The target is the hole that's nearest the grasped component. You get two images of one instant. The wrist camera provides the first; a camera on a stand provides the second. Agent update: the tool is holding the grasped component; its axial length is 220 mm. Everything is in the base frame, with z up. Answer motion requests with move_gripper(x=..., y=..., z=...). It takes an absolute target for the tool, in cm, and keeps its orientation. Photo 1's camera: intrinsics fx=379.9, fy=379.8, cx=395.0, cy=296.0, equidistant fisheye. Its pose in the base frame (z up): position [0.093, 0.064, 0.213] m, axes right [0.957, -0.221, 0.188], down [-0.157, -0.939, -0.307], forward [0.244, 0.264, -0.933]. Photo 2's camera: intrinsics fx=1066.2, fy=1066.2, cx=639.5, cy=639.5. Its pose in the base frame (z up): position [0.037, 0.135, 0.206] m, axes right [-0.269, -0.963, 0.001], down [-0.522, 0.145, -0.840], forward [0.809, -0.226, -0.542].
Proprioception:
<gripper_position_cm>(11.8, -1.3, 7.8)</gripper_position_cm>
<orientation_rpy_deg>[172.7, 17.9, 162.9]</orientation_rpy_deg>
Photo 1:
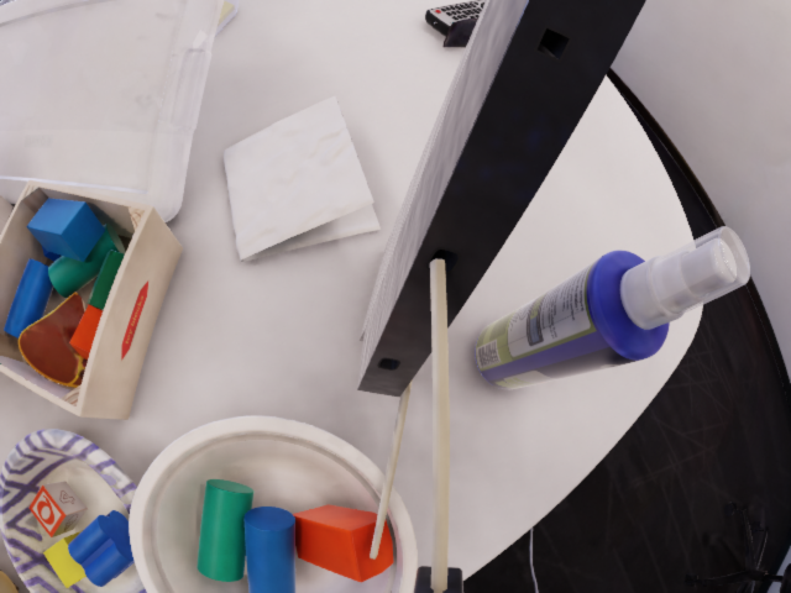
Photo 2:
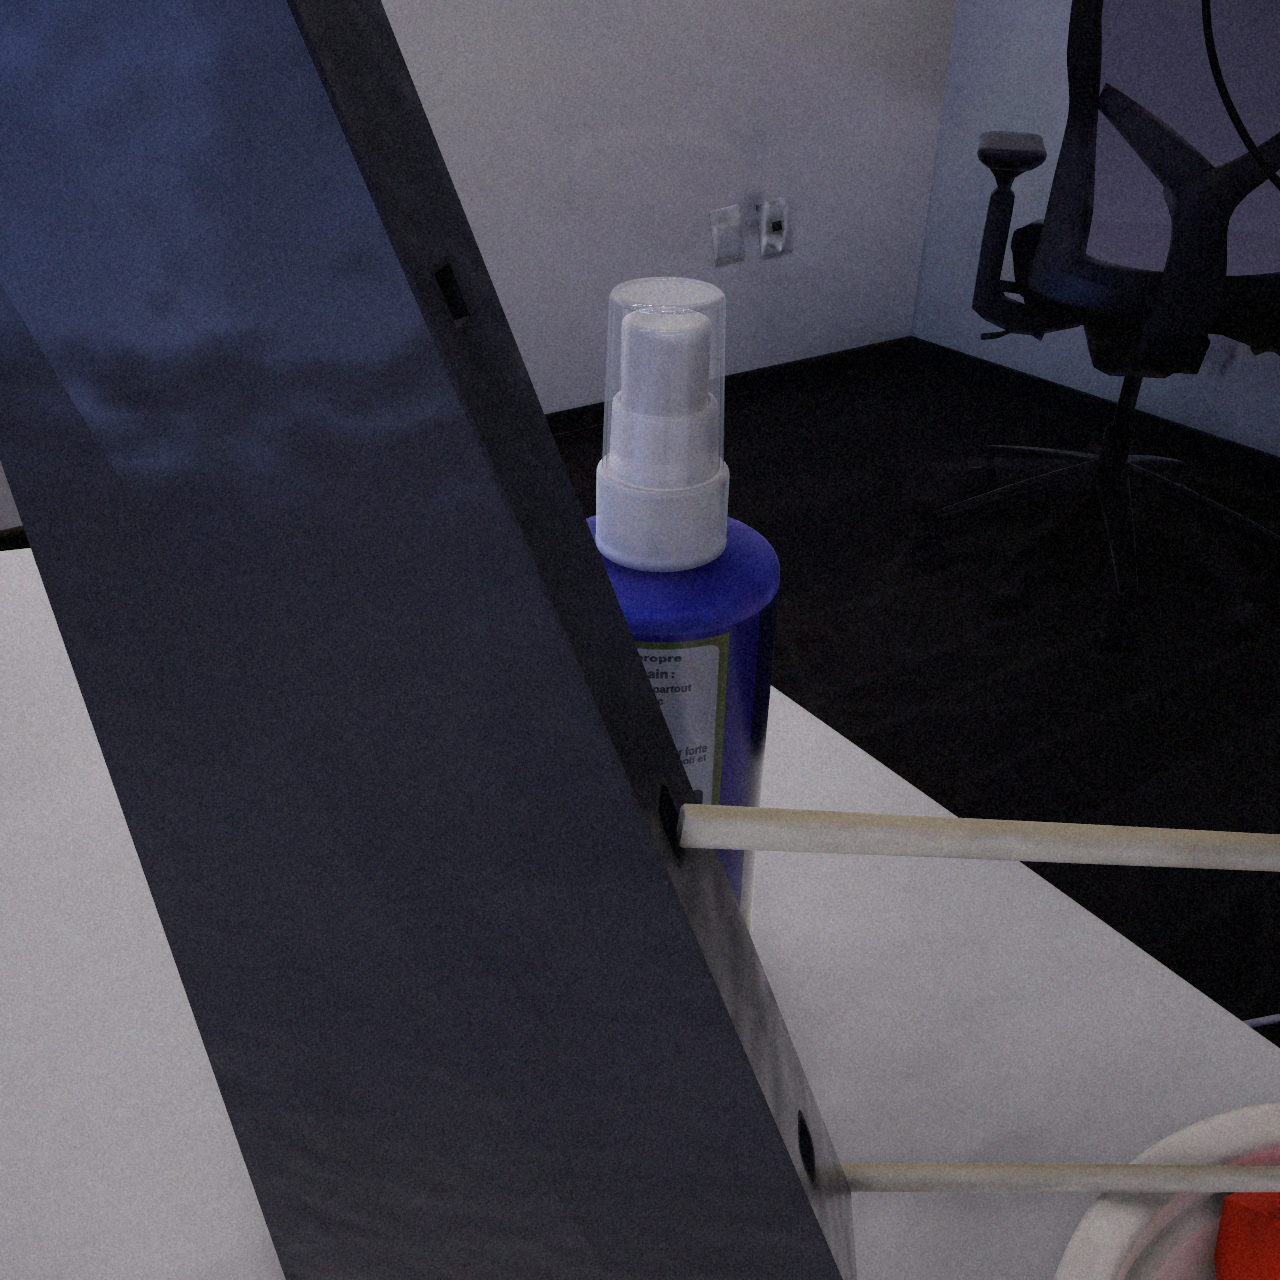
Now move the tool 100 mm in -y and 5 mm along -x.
move_gripper(x=11.3, y=-11.3, z=7.8)

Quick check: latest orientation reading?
[172.7, 17.9, 162.9]
